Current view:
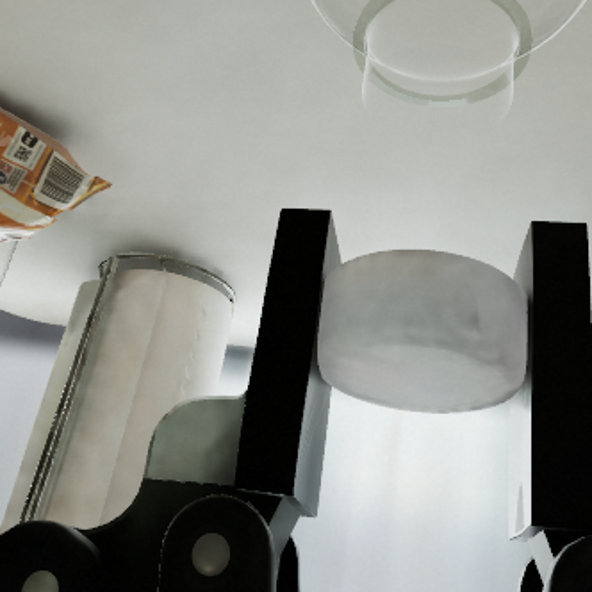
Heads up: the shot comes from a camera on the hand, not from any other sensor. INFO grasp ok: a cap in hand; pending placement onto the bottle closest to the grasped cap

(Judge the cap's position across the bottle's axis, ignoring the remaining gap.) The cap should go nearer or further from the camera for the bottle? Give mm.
Nearer, 5.7 mm.

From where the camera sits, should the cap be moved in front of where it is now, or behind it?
in front

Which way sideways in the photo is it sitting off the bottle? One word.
right

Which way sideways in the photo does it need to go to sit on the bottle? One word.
left

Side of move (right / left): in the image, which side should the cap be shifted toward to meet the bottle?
Left

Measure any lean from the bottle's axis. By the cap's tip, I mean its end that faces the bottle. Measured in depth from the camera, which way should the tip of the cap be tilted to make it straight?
Toward the camera
